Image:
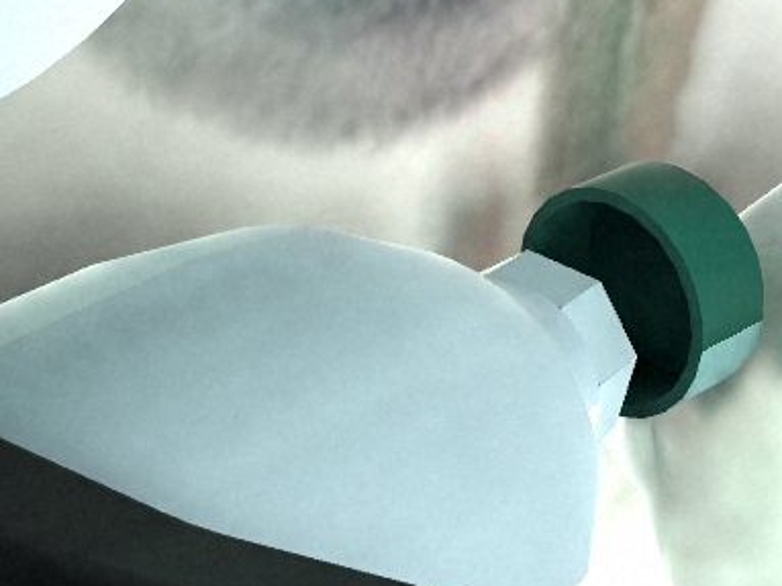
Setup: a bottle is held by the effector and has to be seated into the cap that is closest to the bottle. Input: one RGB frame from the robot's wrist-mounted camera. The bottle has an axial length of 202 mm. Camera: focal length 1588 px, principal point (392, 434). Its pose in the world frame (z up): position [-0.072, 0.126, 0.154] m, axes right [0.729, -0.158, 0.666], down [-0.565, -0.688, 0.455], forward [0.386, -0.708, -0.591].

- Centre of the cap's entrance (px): (606, 305)
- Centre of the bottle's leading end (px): (540, 351)
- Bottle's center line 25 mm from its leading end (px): (448, 417)
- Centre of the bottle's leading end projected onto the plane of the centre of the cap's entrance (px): (598, 323)
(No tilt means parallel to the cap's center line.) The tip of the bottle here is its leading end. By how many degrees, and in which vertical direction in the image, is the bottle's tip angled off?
5° up
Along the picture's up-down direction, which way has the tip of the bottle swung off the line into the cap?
Upward
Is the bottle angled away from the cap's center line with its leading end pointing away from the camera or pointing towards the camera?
Away
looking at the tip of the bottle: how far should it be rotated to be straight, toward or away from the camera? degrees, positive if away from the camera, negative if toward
-16°
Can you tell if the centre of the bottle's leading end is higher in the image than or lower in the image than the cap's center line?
Lower
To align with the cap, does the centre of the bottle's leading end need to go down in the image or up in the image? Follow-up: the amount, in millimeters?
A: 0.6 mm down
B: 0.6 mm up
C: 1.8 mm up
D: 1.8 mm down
C
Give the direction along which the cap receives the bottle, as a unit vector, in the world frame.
[0.97, -0.26, 0.00]
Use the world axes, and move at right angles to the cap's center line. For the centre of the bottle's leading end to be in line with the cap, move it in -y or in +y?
+y
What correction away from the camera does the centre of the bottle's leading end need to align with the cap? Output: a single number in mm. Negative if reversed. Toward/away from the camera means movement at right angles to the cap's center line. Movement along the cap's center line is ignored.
-2.9
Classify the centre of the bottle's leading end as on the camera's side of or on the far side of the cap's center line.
Far side
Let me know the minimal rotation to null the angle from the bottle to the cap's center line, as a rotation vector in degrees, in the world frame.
[-4, -15, 7]
